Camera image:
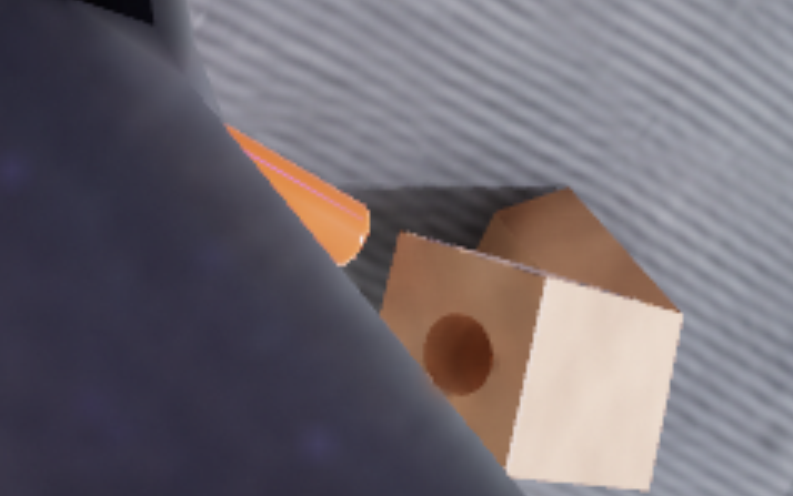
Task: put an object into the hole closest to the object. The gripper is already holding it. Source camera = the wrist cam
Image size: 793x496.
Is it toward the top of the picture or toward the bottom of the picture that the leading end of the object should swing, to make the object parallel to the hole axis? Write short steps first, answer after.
Leading end at [349, 235]
10 mm back along its center line: [283, 196]
If it were straight, that would be at [302, 222]
The difference has a component of 22.3 px toward the top of the picture
At about 8.71 px/mm, that's 22.3 / 8.71 = 2.6 mm
Its back end leans asin(2.6 / 10) = 15° that way, so its leading end points toward the bottom of the picture
Answer: Up
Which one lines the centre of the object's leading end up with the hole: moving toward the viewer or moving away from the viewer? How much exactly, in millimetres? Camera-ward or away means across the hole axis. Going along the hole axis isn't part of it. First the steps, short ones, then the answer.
Leading end at [349, 235], hole at [457, 354]
Gap along the axis ≈ 15.1 mm
Pushed straight in, it lands at [415, 252]
Its miss has a component of 56.8 px away from the viewer
Scale that way ≈ 7.19 px/mm
Offset = 56.8 / 7.19 = 7.9 mm
Answer: Toward, 7.9 mm
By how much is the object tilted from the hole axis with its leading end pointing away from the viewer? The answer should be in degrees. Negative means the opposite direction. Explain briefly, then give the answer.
Leading end at [349, 235]
10 mm back along its center line: [283, 196]
If it were straight, that would be at [302, 222]
The difference has a component of 30.1 px away from the viewer
At about 6.97 px/mm, that's 30.1 / 6.97 = 4.3 mm
Its back end leans asin(4.3 / 10) = 25° that way, so its leading end points toward the viewer
Answer: -25
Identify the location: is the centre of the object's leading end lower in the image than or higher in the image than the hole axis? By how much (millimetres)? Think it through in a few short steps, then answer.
Leading end at [349, 235], hole at [457, 354]
Gap along the axis ≈ 15.1 mm
Pushed straight in, it lands at [415, 252]
Its miss has a component of 89.5 px toward the top of the picture
Scale that way ≈ 8.38 px/mm
Offset = 89.5 / 8.38 = 10.7 mm
Answer: Higher, 10.7 mm
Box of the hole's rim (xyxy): [423, 313, 492, 395]
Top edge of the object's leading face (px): [362, 204]
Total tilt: 30 degrees
